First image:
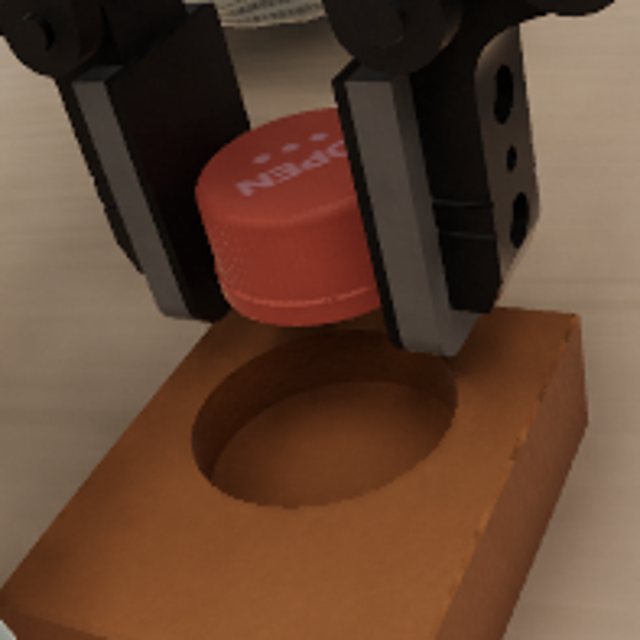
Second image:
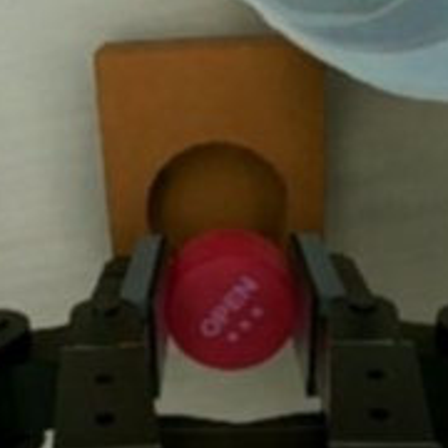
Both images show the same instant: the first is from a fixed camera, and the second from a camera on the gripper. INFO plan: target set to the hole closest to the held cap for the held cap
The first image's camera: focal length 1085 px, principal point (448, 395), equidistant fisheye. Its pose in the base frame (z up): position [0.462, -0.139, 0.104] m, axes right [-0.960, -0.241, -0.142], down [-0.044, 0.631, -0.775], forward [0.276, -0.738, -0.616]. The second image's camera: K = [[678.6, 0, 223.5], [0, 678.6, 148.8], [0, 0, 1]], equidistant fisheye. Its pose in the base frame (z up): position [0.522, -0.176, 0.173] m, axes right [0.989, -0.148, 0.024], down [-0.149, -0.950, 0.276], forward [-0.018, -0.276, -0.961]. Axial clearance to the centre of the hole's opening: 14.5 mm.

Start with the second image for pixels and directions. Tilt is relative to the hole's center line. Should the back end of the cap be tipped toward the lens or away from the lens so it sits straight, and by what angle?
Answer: Away from the lens, 3°
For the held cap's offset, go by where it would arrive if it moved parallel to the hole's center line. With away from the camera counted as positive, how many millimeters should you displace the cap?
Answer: -13.3 mm
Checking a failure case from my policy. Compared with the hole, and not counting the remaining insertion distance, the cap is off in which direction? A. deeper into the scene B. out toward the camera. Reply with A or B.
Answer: A
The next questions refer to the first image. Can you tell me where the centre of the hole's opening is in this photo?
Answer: (322, 410)
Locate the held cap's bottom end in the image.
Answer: (329, 257)
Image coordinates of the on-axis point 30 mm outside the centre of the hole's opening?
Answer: (266, 204)
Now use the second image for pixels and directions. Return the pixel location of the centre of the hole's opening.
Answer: (217, 211)
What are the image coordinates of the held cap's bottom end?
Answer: (229, 287)
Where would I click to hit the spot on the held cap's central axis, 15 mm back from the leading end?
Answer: (230, 317)
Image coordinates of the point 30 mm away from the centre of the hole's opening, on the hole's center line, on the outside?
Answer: (220, 265)
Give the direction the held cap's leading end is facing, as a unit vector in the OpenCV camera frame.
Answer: [-0.01, -0.23, 0.97]
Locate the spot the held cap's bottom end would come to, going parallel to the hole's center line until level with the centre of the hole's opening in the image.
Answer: (227, 260)
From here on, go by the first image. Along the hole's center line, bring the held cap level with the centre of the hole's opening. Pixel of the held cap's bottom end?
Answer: (351, 347)
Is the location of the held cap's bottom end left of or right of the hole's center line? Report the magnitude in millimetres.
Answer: right, 5.8 mm
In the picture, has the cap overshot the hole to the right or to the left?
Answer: It has overshot to the right.
